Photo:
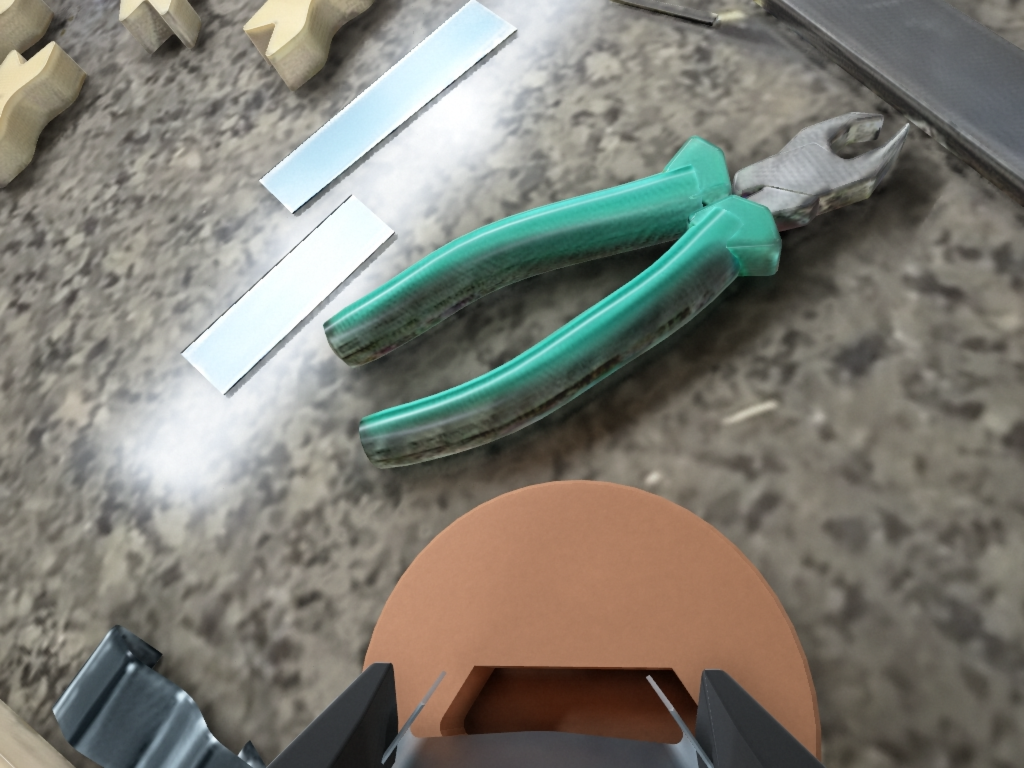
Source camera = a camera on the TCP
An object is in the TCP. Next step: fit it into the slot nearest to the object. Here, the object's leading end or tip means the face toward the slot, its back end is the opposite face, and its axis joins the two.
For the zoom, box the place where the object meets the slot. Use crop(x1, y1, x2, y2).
crop(280, 198, 850, 768)
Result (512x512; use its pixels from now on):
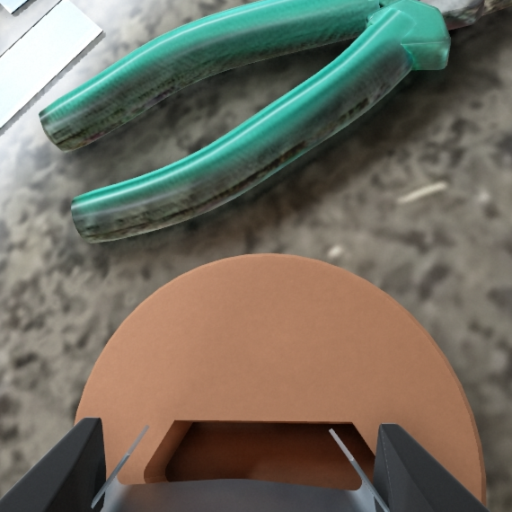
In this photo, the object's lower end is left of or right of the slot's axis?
Left
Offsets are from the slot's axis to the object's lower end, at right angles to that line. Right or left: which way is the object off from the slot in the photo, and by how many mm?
Left, 3 mm
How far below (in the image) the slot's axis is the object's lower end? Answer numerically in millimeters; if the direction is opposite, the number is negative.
0
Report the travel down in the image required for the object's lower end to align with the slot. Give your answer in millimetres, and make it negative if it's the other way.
0
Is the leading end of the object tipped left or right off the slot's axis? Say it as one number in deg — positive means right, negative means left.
-11.4
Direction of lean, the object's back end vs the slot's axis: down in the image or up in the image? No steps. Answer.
Down
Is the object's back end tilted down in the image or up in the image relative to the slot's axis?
Down
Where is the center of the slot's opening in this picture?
[260, 456]
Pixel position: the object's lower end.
[238, 458]
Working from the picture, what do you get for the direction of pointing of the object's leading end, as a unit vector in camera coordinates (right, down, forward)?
[0.04, 0.20, 0.98]
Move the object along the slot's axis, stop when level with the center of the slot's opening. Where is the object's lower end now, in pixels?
[246, 458]
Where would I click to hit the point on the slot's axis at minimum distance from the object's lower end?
[253, 456]
